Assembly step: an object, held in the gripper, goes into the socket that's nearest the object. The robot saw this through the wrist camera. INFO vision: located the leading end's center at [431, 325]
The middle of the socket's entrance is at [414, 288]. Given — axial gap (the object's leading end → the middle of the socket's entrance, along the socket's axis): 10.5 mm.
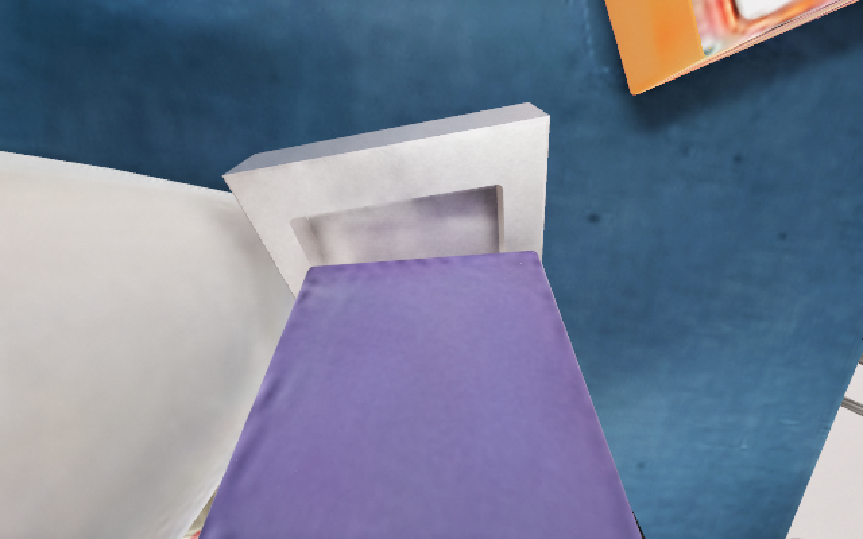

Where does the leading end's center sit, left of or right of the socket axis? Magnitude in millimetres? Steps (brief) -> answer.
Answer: Leading end at [431, 325], socket at [414, 288]
Gap along the axis ≈ 10.5 mm
Pushed straight in, it lands at [431, 306]
Its miss has a component of 17.1 px right
Scale that way ≈ 2.48 px/mm
Offset = 17.1 / 2.48 = 6.9 mm
Final answer: right, 6.9 mm
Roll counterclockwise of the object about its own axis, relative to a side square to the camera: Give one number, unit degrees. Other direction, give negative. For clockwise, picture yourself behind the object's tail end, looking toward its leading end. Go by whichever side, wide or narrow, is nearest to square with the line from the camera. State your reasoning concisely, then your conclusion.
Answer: Across its leading end, its midline runs from [343, 330] to [523, 320]
Square to the camera, that would run from [341, 325] to [521, 325]
So it's rolled about 5° counterclockwise
Final answer: 5
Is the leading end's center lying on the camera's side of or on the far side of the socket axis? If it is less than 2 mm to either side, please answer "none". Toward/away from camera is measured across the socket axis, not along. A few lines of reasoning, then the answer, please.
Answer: Leading end at [431, 325], socket at [414, 288]
Gap along the axis ≈ 10.5 mm
Pushed straight in, it lands at [431, 306]
Its miss has a component of 18.4 px away from the camera
Scale that way ≈ 1.85 px/mm
Offset = 18.4 / 1.85 = 9.9 mm
Final answer: far side
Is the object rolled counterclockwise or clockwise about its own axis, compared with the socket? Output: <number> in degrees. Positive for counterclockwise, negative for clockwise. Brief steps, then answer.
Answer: Across its leading end, its midline runs from [343, 330] to [523, 320]
Matched to the socket, that would run from [345, 334] to [523, 316]
So it's rolled about 5° clockwise
Final answer: -5
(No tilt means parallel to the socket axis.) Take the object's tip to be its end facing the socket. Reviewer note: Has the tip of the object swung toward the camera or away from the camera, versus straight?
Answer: The tip has swung 7° toward the camera.
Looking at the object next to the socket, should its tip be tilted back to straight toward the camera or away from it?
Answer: Its tip should be tilted back away from the camera.
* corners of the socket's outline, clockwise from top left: [287, 219], [503, 183], [507, 338], [356, 356]
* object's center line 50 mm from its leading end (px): [431, 478]
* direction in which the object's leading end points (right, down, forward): [0.00, -0.69, 0.72]
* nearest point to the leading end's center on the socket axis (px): [413, 306]
